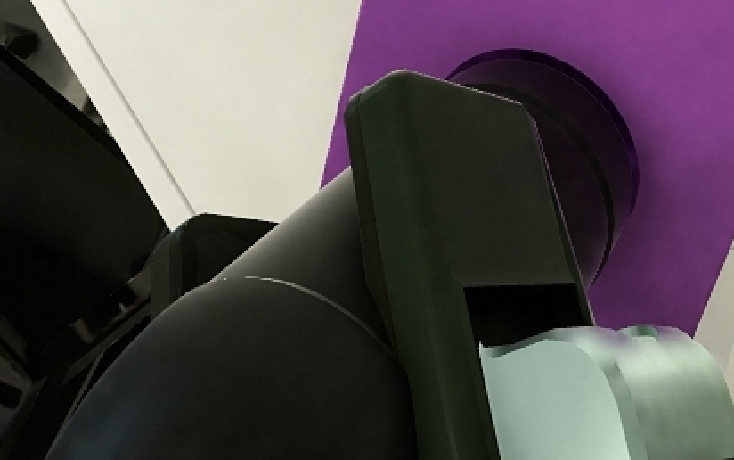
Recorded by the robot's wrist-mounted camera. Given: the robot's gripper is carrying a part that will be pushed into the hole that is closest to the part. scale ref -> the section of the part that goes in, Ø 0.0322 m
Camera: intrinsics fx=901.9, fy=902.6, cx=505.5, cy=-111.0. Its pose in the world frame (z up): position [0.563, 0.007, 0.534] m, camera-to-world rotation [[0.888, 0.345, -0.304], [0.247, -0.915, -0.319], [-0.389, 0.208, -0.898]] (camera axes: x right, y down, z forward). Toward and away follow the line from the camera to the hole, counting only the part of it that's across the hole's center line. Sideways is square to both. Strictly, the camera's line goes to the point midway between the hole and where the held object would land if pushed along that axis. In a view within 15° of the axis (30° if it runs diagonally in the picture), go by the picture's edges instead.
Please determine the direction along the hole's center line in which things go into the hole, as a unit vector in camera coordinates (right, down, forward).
[0.39, -0.21, 0.90]
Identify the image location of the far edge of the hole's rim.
(472, 229)
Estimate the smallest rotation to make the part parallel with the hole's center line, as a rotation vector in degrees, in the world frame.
[3, 0, 0]
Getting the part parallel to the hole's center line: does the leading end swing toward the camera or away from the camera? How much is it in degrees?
Toward, 3°
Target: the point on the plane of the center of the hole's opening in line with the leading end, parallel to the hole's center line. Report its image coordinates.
(529, 159)
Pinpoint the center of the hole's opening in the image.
(528, 157)
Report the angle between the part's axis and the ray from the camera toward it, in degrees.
33°
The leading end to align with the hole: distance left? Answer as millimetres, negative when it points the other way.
0
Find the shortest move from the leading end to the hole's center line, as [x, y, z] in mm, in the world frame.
[-0.3, 0.2, 0.0]
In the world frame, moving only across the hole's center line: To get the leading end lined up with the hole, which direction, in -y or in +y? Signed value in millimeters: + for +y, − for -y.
0
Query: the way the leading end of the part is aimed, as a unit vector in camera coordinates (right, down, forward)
[0.37, -0.15, 0.92]
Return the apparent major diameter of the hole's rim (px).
232 px
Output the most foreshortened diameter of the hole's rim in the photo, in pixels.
189 px
